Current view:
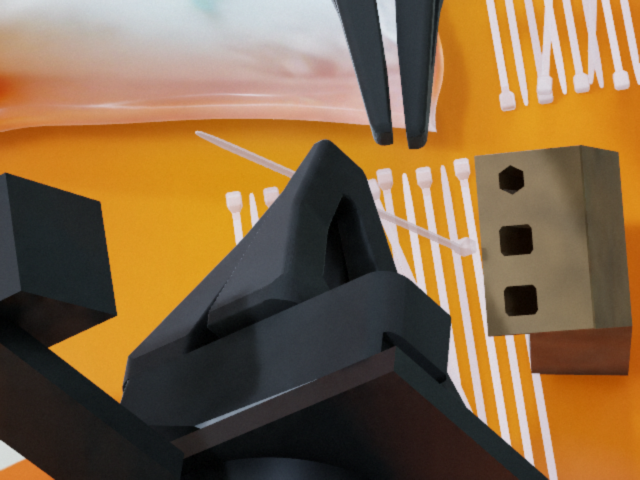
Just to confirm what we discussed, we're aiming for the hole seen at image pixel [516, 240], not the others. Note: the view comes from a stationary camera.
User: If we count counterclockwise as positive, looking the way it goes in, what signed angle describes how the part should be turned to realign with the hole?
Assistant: -10°

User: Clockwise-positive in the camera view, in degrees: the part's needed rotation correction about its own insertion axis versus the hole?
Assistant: 10°

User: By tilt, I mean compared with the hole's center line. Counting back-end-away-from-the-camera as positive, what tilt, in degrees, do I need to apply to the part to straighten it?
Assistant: -20 degrees

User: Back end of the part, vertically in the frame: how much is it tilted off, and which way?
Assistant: 14°, up

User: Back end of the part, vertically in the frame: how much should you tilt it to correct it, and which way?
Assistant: 14°, down

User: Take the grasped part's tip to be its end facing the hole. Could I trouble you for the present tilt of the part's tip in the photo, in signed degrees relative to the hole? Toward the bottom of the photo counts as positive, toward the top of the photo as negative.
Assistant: +14°

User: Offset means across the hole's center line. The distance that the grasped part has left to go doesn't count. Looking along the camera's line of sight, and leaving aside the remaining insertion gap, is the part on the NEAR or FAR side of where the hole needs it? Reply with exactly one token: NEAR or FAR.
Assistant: FAR

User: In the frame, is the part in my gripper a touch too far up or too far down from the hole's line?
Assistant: down
